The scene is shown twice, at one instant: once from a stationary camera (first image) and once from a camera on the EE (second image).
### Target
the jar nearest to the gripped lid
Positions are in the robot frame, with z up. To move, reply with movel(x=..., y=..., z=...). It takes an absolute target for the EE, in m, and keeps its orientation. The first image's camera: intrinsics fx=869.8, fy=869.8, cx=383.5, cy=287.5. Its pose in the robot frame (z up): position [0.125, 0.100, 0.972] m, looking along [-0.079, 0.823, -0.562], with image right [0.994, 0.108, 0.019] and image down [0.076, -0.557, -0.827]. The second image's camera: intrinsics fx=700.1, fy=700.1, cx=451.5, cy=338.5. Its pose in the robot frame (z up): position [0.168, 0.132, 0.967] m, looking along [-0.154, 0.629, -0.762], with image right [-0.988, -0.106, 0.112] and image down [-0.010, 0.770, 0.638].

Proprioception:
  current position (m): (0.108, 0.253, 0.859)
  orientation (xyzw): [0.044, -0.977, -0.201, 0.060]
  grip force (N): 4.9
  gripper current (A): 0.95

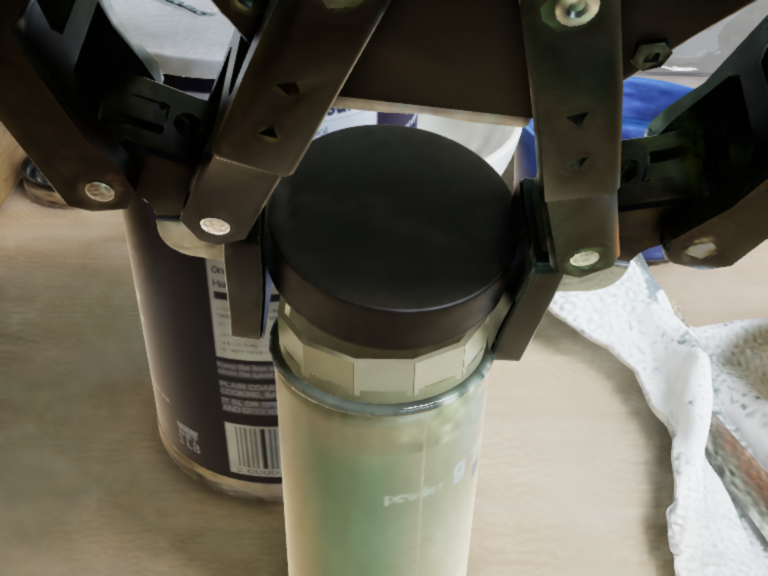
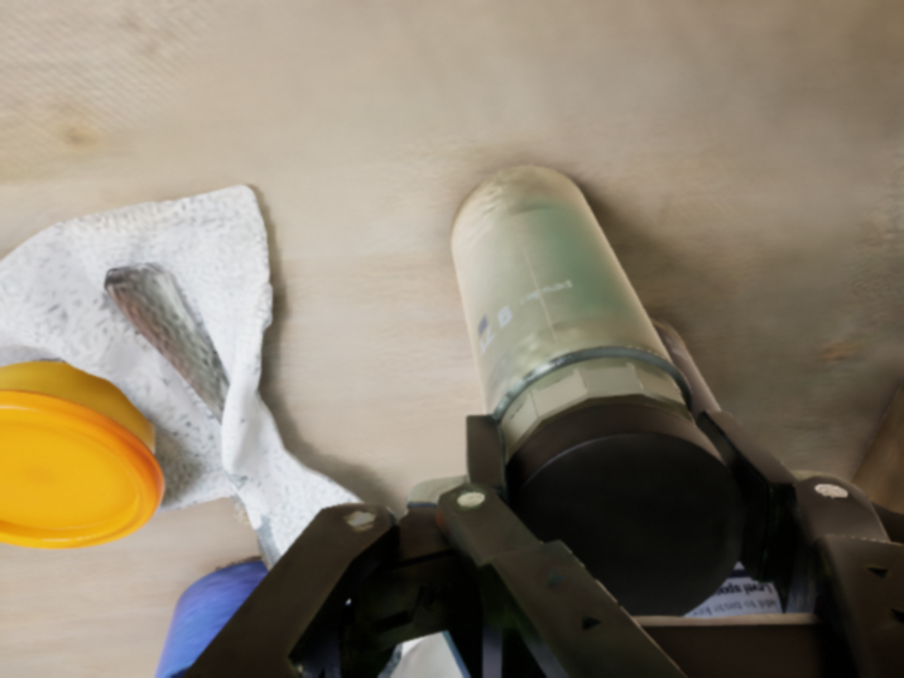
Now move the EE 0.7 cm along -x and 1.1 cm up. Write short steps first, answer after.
Now at (0.108, 0.253, 0.859)
Move by (-0.007, 0.000, 0.011)
x: 0.108 - 0.007 = 0.101
y: 0.253 + 0.000 = 0.253
z: 0.859 + 0.011 = 0.870
Final answer: movel(x=0.101, y=0.253, z=0.870)
